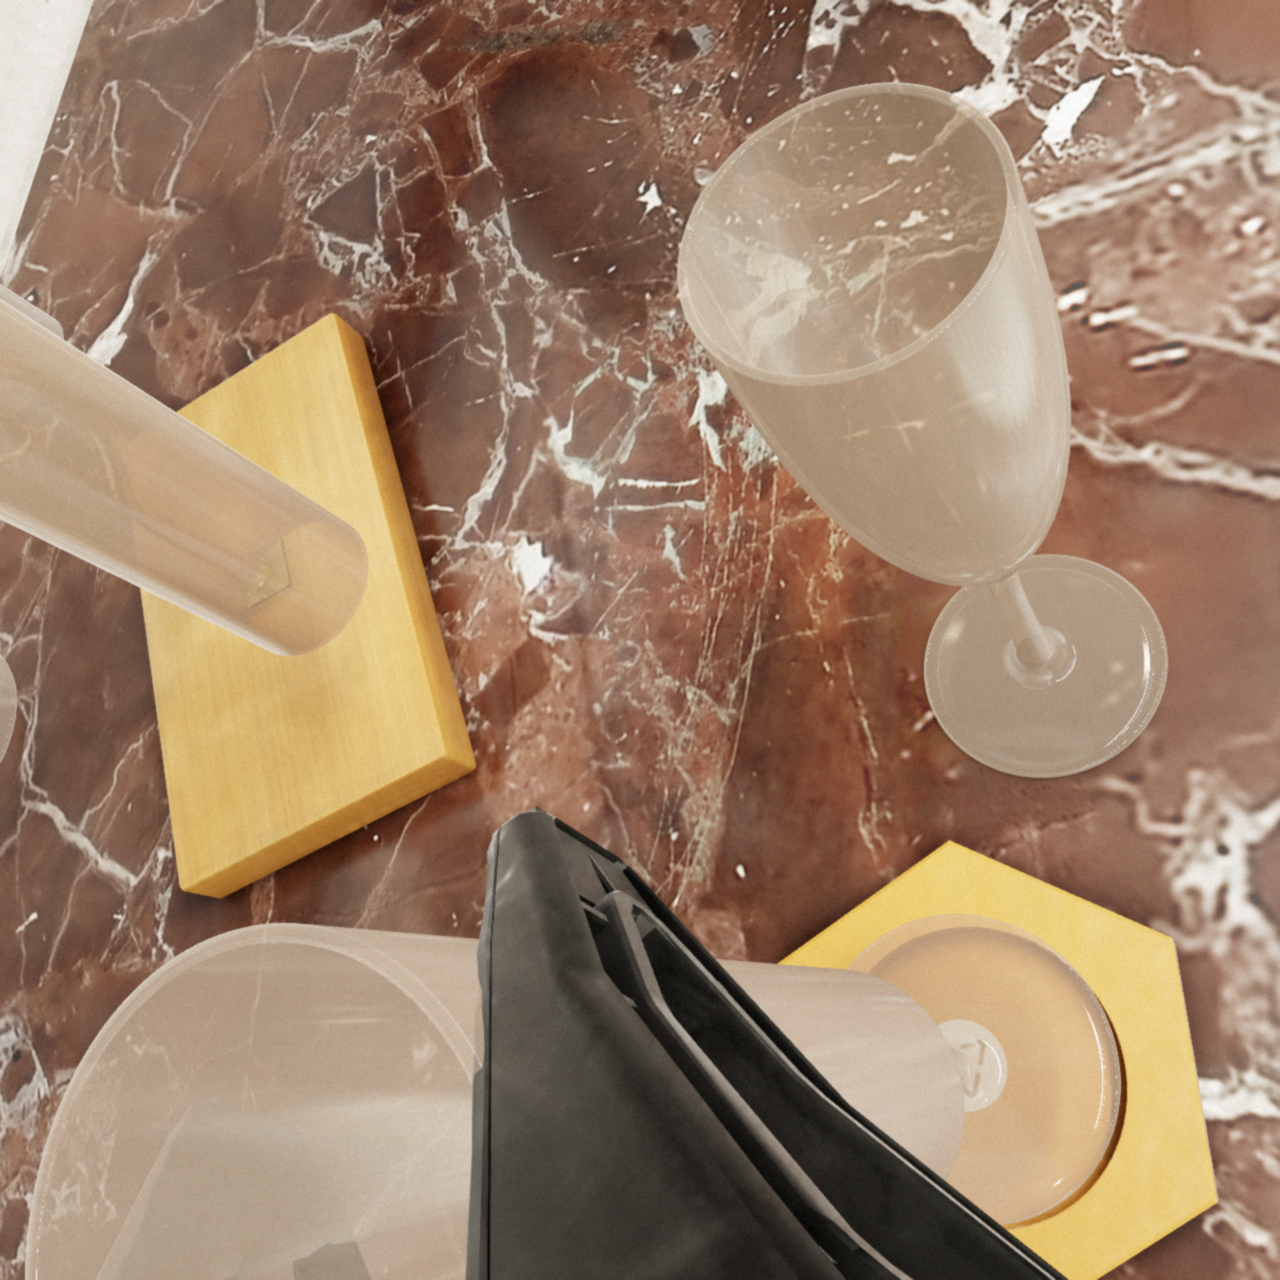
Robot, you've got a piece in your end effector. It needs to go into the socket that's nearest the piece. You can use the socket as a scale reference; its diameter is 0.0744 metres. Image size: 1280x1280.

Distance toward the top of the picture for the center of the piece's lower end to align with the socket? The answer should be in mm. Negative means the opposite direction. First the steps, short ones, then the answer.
Leading end at (963, 1064), socket at (973, 1072)
Gap along the axis ≈ 28.7 mm
Pushed straight in, it lands at (985, 1068)
Its miss has a component of 3.9 px toward the top of the picture
Scale that way ≈ 4.09 px/mm
Offset = 3.9 / 4.09 = 1.0 mm
Final answer: -1.0
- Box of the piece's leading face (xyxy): [822, 914, 1119, 1225]
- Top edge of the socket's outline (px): (960, 926)
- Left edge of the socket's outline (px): (835, 1074)
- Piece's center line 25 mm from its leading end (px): (941, 1070)
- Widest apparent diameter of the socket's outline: 312 px
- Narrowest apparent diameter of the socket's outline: 283 px
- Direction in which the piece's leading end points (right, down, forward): [0.43, 0.25, 0.87]
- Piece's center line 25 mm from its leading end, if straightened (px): (941, 1060)
